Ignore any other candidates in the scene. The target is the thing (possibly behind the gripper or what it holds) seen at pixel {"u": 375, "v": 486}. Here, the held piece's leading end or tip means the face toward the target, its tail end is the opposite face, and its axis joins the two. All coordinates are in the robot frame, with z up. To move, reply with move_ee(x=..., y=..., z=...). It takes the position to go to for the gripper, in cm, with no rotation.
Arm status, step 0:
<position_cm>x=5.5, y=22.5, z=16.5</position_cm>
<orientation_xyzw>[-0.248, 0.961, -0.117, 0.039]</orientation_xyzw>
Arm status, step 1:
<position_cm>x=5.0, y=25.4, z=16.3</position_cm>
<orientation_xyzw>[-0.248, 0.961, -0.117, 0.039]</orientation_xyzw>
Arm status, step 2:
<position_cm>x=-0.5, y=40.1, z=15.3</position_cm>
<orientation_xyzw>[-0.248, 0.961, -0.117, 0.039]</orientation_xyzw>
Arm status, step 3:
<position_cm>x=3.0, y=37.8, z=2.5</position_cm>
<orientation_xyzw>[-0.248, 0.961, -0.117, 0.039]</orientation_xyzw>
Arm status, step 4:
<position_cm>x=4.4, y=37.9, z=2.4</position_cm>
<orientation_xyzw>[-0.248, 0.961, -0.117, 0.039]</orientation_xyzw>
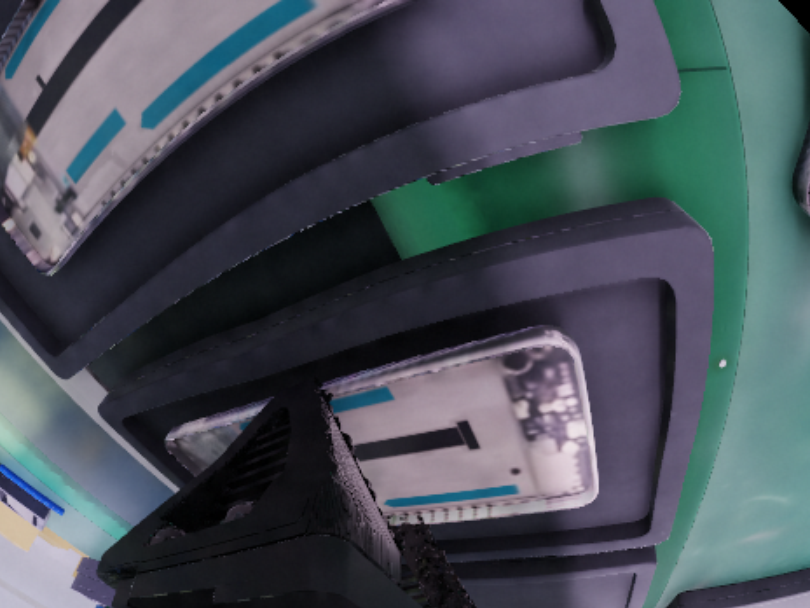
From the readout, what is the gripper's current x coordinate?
4.4
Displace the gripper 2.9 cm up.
move_ee(x=4.4, y=37.9, z=5.3)
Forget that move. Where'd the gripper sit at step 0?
x=5.5, y=22.5, z=16.5
